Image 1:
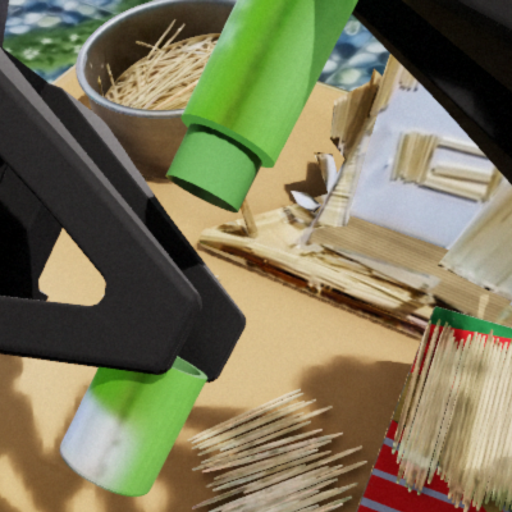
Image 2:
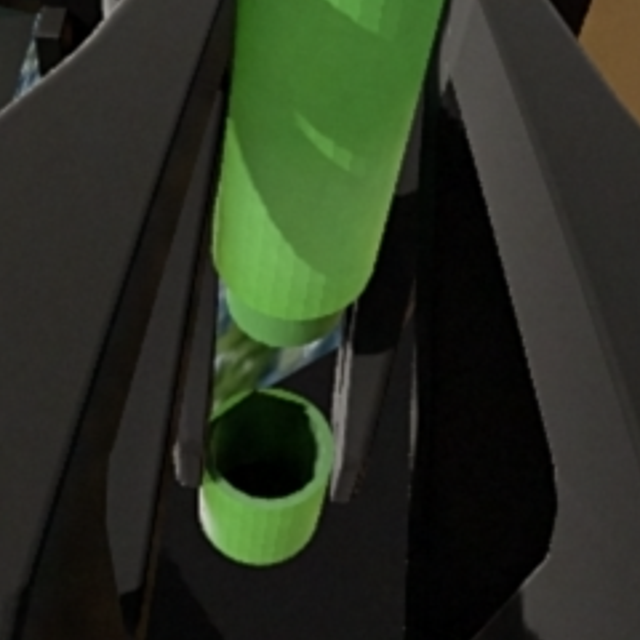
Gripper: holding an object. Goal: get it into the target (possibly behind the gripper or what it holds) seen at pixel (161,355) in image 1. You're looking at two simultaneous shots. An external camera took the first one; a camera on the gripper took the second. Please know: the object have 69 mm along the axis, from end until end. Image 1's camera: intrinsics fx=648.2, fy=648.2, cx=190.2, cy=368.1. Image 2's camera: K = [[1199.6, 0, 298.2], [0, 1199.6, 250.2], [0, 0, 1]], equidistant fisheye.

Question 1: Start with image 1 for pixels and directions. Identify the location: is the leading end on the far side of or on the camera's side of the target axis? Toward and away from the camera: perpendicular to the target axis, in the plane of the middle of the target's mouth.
far side
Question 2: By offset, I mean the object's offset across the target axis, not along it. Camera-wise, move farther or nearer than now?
Nearer
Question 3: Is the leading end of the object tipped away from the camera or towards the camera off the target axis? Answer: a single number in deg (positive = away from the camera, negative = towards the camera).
-1
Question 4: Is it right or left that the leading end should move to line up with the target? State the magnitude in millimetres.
6 mm right
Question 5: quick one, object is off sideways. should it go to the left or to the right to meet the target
to the right
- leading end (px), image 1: x=201, y=194
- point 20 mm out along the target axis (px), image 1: x=210, y=256
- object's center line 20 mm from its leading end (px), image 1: x=252, y=91
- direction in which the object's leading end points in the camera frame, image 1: [-0.45, 0.89, 0.12]
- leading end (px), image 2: x=285, y=296
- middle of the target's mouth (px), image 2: x=267, y=447
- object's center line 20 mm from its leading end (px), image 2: x=301, y=200
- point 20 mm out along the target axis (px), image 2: x=277, y=382
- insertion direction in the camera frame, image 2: [-0.08, 0.56, 0.83]
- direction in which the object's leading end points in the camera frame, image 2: [-0.10, 0.56, 0.82]
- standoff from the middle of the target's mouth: 29 mm
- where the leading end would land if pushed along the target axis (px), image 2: x=270, y=402
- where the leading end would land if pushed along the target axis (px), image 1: x=131, y=337
